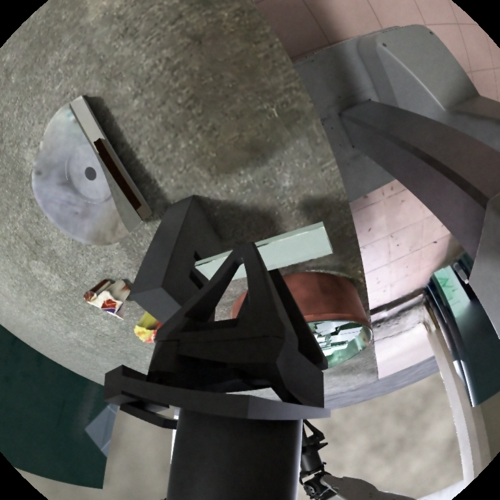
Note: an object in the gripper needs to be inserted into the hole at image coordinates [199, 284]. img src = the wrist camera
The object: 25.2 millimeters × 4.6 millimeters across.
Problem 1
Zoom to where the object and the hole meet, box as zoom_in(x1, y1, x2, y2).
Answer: zoom_in(140, 190, 330, 380)
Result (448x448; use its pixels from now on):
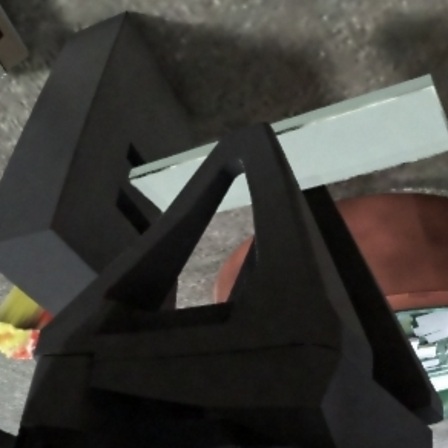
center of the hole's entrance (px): (140, 222)
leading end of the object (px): (152, 196)
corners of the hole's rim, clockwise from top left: (119, 185), (161, 237), (159, 256), (115, 205)
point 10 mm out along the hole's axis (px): (166, 216)
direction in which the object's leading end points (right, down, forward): [-0.87, 0.27, 0.41]
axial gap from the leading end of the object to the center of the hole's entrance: 5.7 mm
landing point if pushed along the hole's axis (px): (138, 200)

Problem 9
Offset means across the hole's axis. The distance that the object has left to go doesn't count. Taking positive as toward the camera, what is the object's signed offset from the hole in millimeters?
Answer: -2.6 mm

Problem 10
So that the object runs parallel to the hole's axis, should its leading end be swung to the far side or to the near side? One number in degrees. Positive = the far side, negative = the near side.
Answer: -12

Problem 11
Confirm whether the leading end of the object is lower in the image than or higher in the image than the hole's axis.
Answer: higher

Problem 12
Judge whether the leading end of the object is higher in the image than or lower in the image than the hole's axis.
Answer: higher

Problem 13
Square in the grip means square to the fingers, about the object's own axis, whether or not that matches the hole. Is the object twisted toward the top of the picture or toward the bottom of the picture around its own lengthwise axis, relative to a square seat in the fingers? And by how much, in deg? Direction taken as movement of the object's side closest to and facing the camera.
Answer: down, 1°
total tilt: 12°
